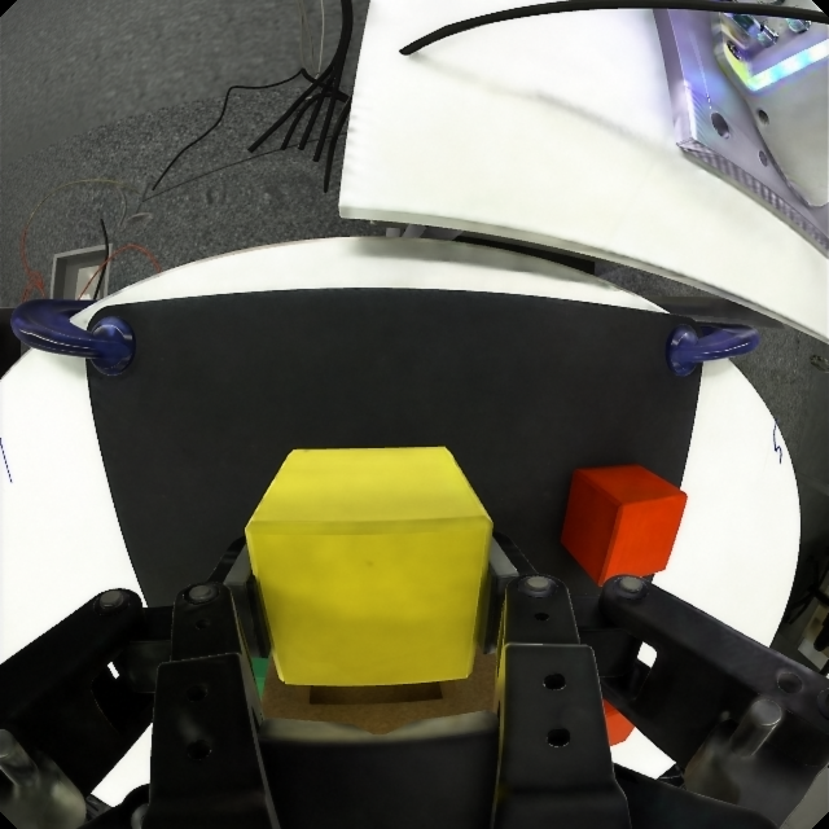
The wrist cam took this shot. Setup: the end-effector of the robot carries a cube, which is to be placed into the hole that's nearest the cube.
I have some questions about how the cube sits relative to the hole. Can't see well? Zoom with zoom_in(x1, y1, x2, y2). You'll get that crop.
zoom_in(170, 399, 600, 829)
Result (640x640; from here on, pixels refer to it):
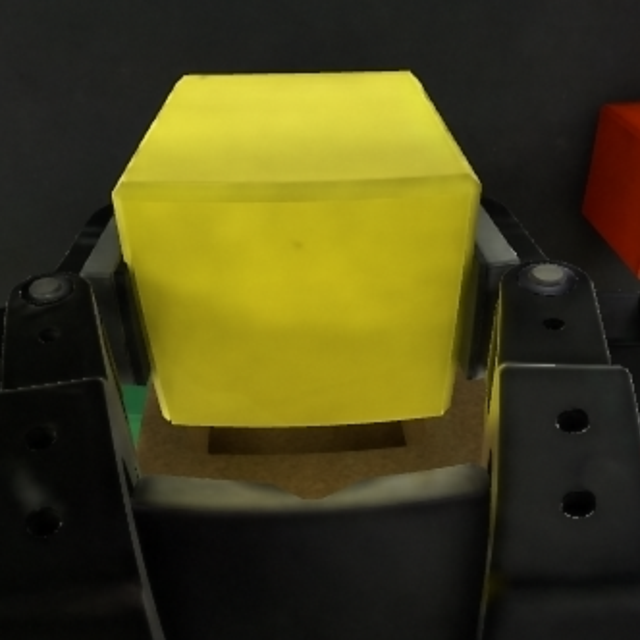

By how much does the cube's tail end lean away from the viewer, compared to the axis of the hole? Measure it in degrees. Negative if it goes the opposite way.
1

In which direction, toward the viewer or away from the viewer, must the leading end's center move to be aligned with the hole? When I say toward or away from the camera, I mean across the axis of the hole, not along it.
Away

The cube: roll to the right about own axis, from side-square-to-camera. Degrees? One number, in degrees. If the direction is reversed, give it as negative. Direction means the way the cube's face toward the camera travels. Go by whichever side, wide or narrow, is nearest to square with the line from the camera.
-1

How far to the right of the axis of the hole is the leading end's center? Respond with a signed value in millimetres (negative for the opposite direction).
1
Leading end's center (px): (303, 338)
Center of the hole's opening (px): (302, 369)
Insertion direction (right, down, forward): [-0.03, 0.97, 0.24]
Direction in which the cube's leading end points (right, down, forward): [-0.01, 0.97, 0.22]
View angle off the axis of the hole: 42°
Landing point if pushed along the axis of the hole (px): (307, 412)
